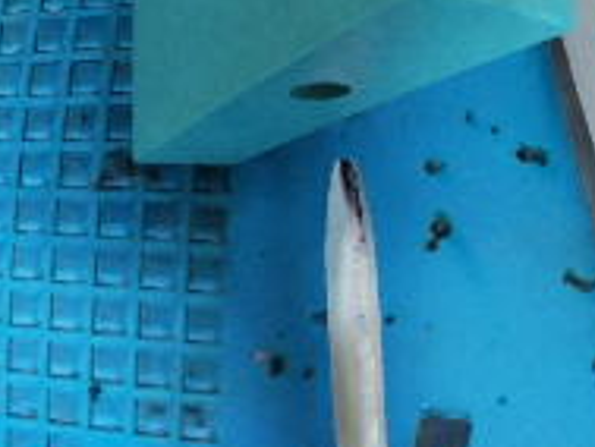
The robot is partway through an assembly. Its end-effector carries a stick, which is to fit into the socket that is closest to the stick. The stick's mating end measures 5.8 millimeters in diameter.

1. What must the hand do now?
Swing the stick's tail end 7.1° toward the viewer, pivoting on its leading end. Move the stick 2.2 mm to the left and 8.8 mm toward the viewer. Then push it straight in.
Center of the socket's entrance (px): (320, 91)
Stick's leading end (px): (344, 159)
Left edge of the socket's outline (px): (288, 93)
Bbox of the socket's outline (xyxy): [289, 82, 352, 100]
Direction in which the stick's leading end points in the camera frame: [-0.06, -0.99, -0.10]
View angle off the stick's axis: 86.9°
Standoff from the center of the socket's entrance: 5.9 mm
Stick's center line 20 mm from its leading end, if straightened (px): (354, 331)
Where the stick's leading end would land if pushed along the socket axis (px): (341, 110)
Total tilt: 7.1°
